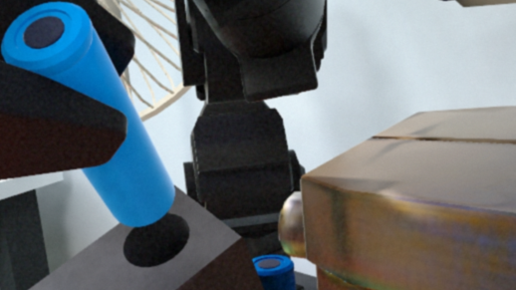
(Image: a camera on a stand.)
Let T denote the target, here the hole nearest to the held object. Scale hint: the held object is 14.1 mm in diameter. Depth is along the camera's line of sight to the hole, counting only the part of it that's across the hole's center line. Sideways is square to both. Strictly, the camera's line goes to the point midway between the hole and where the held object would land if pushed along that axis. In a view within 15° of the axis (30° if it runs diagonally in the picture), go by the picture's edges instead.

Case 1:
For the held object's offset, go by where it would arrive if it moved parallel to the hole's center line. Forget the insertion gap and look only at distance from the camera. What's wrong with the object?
Too close to the camera.
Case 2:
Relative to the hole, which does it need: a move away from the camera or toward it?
away
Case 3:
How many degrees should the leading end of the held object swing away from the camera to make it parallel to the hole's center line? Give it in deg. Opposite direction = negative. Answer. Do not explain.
-15
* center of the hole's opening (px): (156, 239)
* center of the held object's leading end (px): (143, 199)
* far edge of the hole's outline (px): (145, 219)
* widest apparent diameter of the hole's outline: 71 px
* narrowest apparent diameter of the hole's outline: 47 px
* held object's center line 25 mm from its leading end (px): (101, 129)
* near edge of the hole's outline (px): (167, 261)
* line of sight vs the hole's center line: 48 deg
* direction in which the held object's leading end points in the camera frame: [0.19, 0.56, 0.81]
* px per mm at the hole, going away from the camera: 3.0
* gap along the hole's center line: 13.7 mm
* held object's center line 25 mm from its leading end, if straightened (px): (96, 107)
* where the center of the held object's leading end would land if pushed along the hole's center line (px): (165, 241)
